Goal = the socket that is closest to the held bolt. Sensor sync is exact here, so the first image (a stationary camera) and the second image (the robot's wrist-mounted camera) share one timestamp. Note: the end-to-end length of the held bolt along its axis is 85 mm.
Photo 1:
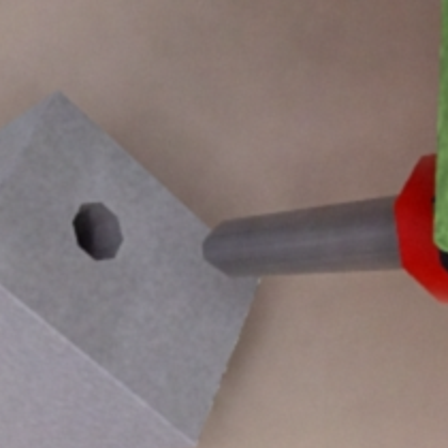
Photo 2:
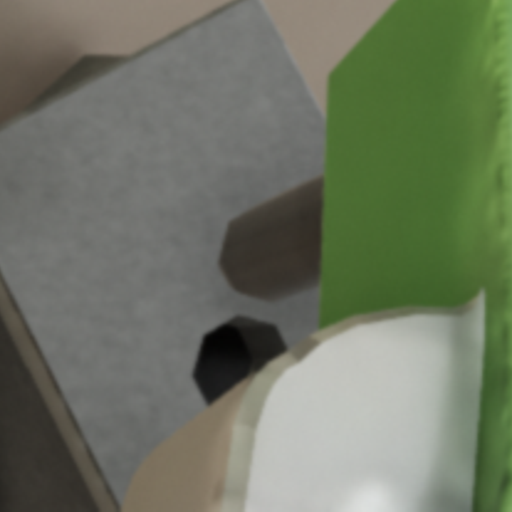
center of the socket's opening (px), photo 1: (98, 231)
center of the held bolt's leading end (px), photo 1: (215, 249)
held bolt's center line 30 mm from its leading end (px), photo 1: (371, 234)
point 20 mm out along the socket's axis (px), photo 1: (185, 192)
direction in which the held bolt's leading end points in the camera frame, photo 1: [-0.36, 0.02, 0.93]
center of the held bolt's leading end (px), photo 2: (244, 261)
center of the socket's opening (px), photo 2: (243, 367)
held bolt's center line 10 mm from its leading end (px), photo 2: (288, 243)
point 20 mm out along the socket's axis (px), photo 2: (276, 370)
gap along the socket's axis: 1.8 cm
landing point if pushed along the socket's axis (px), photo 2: (217, 269)
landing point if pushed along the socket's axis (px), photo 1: (135, 278)
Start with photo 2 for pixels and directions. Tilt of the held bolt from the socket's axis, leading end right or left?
left
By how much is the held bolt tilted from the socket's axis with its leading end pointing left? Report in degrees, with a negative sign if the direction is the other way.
13.9
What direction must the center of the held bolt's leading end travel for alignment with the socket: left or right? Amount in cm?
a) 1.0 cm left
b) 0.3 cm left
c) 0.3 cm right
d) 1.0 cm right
c
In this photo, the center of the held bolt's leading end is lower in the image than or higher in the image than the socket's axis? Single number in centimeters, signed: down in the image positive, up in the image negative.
-0.9
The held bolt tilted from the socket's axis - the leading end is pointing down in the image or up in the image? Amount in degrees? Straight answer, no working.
down, 6.9°
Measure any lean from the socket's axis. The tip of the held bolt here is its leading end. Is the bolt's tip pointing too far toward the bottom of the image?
Yes
